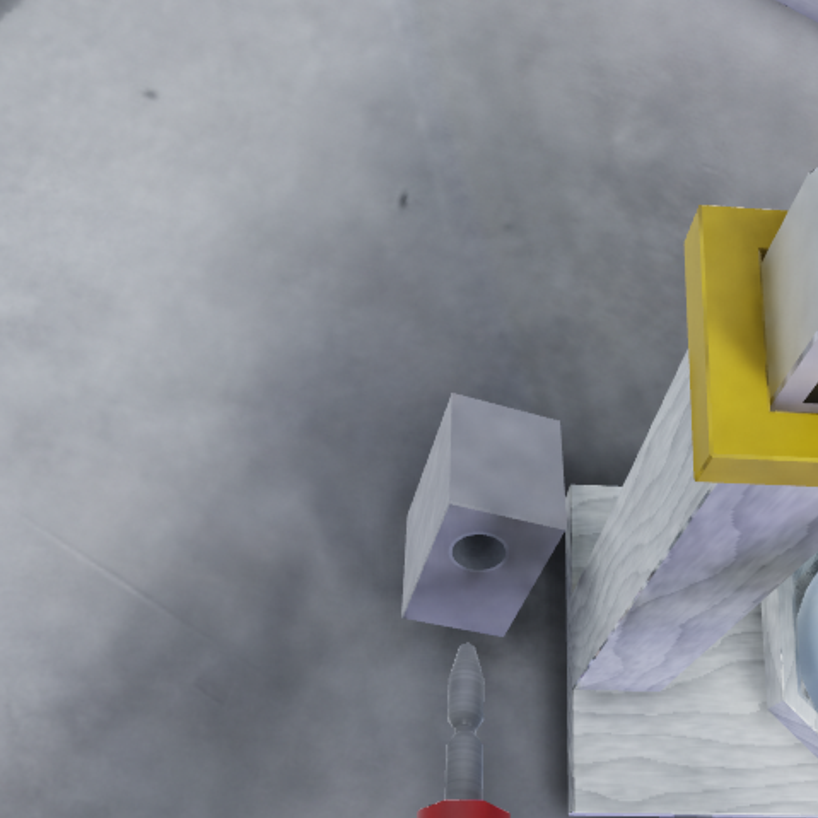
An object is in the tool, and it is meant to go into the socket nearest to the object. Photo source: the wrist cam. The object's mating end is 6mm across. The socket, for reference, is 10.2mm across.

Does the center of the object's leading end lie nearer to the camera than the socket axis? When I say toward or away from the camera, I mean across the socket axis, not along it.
Yes
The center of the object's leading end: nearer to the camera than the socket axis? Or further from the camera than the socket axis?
Nearer
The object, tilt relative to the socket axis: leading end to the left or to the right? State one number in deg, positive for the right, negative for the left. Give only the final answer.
+1
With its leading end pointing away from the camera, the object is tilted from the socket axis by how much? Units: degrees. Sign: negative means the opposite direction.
0
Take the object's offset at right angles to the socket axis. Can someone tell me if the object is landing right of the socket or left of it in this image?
It's landing left of it.
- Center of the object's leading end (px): (467, 646)
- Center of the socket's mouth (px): (478, 552)
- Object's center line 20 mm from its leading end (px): (464, 748)
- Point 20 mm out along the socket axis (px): (478, 638)
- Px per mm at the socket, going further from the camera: 3.5
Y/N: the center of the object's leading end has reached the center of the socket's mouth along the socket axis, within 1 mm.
No
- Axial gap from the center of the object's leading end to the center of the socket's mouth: 2.38 cm
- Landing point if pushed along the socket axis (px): (468, 542)
